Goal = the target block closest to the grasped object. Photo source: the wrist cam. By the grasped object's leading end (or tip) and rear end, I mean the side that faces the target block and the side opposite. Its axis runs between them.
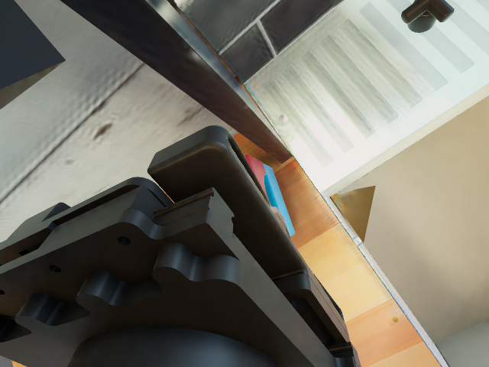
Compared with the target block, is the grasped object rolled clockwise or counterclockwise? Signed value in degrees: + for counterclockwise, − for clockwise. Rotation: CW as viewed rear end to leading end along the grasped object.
1
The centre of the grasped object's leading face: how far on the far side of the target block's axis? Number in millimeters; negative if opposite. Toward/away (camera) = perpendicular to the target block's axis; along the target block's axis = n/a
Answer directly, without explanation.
-2.2
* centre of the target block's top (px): x=255, y=205
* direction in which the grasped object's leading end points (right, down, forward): [0.38, 0.10, 0.92]
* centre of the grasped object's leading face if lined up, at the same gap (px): x=254, y=205
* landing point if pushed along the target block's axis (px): x=258, y=208
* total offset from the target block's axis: 3.1 mm
